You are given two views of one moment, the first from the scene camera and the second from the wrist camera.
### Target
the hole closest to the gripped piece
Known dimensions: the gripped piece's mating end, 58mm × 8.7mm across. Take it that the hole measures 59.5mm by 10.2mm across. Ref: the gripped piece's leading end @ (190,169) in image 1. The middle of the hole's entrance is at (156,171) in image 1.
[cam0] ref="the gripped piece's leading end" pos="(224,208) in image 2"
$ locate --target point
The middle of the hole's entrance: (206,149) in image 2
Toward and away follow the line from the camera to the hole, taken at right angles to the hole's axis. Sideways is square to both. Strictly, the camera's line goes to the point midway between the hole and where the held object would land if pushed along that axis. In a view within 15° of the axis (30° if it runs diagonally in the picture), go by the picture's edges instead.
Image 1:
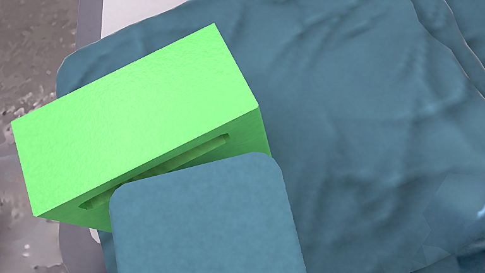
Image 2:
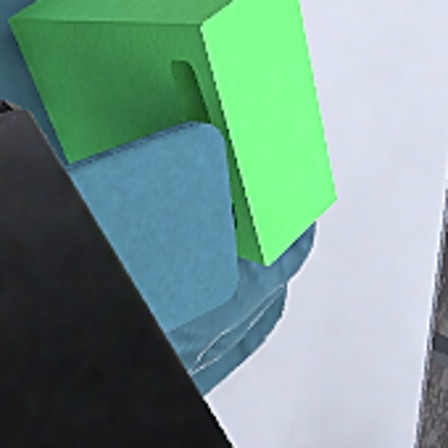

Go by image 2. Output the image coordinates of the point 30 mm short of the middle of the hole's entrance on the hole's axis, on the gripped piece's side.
(139,205)

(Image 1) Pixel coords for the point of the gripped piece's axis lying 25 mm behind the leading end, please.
(205,245)

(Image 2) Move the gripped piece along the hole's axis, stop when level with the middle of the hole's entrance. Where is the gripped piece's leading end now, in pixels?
(243,192)

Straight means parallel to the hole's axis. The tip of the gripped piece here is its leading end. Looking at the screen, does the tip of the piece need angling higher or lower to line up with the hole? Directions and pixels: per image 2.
Higher

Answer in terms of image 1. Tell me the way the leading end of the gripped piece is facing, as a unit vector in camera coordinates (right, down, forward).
[-0.22, -0.95, 0.23]

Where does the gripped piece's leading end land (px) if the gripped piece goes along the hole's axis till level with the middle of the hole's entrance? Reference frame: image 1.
(180,146)

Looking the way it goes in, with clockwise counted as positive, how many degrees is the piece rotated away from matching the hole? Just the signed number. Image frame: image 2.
-3

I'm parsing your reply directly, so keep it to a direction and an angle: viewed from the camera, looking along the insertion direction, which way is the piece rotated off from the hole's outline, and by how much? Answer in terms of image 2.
counterclockwise 3°

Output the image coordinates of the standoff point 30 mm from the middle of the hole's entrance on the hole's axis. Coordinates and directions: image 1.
(186,249)

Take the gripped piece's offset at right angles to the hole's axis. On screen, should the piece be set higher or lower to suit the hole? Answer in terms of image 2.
higher

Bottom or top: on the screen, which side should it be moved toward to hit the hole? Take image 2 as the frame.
top

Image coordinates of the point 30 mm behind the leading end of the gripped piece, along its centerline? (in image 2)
(142,244)

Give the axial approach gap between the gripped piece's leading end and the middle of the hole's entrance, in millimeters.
8.9 mm

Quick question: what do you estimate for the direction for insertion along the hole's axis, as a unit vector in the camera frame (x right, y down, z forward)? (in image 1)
[-0.42, -0.83, 0.36]
